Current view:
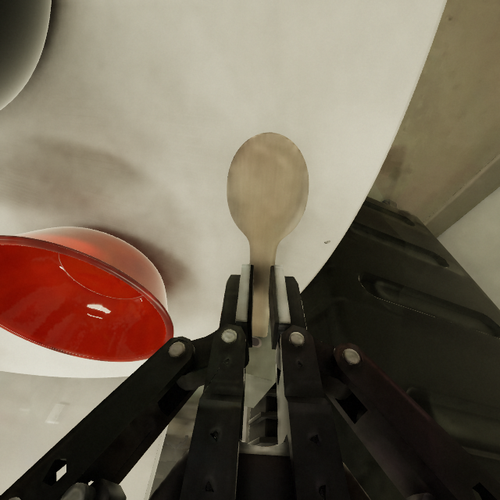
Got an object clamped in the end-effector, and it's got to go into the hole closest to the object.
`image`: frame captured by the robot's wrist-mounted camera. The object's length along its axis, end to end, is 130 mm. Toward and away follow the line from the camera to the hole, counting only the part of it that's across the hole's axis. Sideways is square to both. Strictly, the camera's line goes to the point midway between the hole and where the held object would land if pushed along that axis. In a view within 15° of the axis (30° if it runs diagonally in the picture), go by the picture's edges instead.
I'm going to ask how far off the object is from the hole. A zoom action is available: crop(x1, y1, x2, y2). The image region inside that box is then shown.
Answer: crop(220, 260, 320, 360)
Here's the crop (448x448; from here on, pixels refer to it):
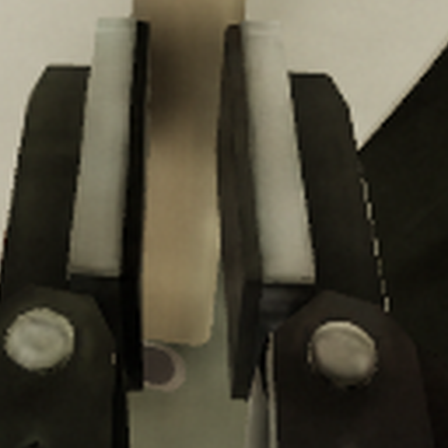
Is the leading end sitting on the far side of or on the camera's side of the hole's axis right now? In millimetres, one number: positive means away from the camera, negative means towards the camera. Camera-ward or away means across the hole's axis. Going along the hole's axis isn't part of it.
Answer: 6.1
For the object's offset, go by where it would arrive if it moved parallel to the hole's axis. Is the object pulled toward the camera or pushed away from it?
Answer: pushed
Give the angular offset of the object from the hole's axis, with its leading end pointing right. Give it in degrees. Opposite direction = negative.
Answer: 12.7
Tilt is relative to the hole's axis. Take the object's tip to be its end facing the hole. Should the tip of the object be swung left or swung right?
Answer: It should be swung left.
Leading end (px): (165,331)
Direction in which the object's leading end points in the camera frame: [-0.01, 0.77, 0.63]
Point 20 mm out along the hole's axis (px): (162,291)
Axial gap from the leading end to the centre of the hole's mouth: 2.0 mm
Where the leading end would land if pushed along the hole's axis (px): (162,338)
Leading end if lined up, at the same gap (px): (131,352)
